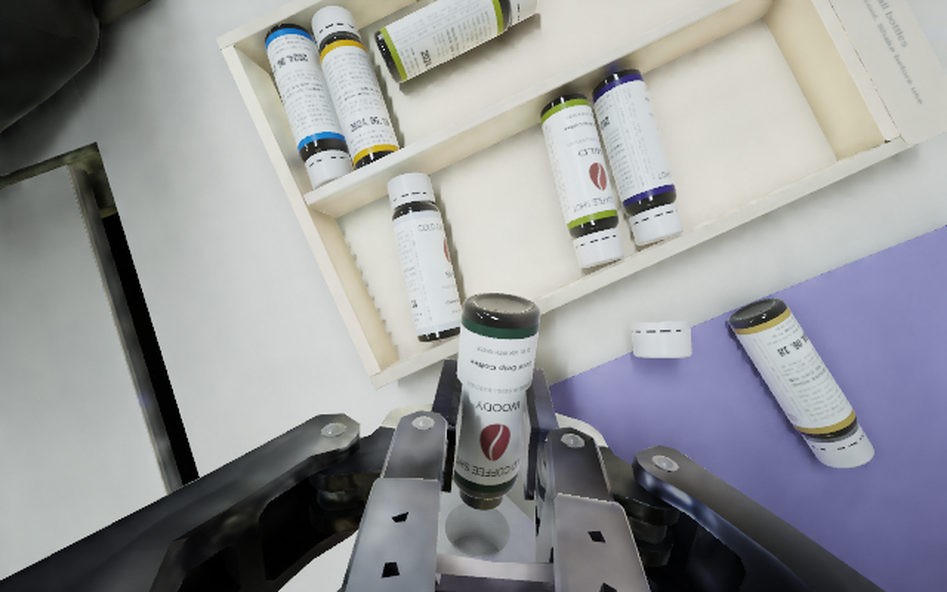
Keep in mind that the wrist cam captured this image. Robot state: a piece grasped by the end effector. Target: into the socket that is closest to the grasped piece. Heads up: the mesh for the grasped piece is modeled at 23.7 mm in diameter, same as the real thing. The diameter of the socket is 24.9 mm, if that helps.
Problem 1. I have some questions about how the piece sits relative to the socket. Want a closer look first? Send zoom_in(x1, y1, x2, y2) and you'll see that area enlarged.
zoom_in(290, 122, 760, 592)
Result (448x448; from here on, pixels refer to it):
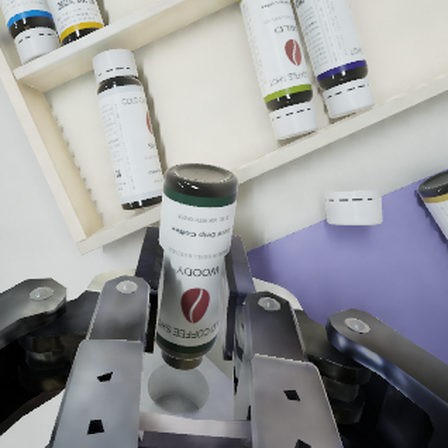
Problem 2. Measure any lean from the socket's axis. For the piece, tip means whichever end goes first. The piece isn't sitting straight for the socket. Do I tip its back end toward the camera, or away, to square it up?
Away
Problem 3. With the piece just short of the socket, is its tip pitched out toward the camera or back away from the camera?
Back away from the camera
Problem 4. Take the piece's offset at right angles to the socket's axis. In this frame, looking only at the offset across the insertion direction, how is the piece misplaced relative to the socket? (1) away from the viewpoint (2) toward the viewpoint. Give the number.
2
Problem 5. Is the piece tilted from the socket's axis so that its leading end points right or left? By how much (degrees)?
0.2° right
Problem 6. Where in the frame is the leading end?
(182, 352)
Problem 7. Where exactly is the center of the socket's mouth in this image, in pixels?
(178, 386)
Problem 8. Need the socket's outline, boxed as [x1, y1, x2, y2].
[147, 362, 209, 414]
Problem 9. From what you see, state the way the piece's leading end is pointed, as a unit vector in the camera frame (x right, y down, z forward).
[-0.08, 0.95, 0.29]
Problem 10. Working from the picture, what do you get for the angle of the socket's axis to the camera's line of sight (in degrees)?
44.3
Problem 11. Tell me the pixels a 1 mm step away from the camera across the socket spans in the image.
2.1
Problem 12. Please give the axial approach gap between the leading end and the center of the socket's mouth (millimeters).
22
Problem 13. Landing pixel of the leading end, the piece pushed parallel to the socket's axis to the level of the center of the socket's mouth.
(176, 400)
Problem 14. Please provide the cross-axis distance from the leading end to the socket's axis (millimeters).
6
